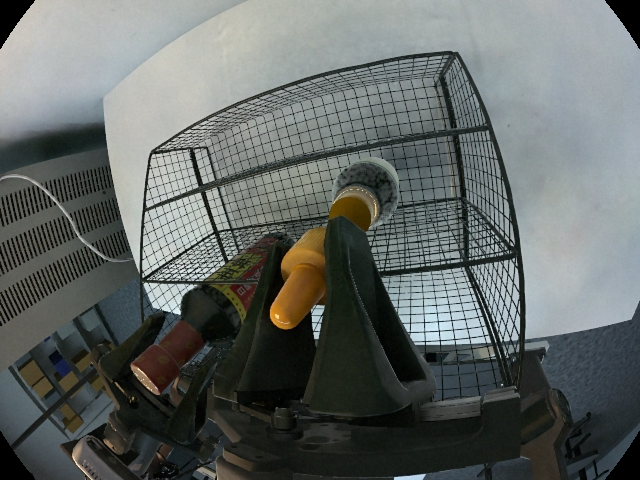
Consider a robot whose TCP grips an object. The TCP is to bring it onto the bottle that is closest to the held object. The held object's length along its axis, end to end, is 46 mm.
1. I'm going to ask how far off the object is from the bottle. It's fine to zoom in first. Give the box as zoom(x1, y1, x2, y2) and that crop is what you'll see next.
zoom(220, 140, 430, 350)
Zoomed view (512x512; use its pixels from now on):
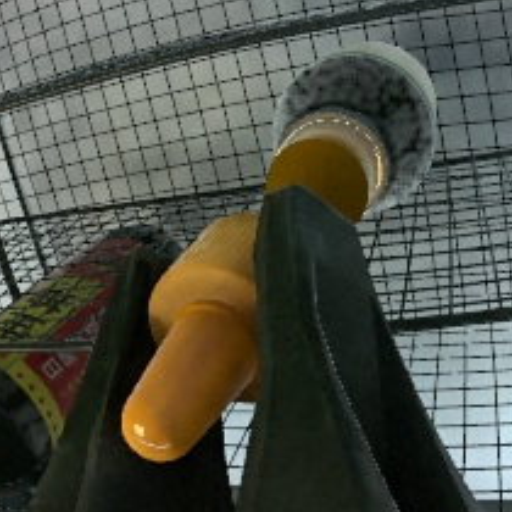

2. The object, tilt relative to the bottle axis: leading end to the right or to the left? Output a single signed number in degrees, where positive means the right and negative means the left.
6

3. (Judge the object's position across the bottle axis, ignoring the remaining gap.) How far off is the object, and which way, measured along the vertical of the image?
9.5 mm toward the bottom

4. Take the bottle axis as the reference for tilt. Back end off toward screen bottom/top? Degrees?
Toward screen bottom, 7°

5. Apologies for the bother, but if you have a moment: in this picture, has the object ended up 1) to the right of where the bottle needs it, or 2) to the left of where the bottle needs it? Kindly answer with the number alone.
2

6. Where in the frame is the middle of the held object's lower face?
(262,283)

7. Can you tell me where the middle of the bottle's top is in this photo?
(316,190)

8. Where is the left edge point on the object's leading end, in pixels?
(192,269)

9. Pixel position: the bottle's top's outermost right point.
(369,195)

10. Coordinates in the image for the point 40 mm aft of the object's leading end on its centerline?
(163,418)

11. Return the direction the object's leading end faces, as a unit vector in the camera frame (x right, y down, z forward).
[0.39, -0.46, 0.80]

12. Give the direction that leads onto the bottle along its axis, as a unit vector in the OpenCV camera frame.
[0.29, -0.36, 0.89]

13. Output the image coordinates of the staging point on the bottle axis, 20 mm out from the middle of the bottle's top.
(298,216)

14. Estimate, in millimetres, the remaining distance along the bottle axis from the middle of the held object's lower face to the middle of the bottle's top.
34.1 mm

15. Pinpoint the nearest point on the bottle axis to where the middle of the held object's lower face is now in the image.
(282,240)

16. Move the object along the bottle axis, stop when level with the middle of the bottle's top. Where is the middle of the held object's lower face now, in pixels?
(299,226)
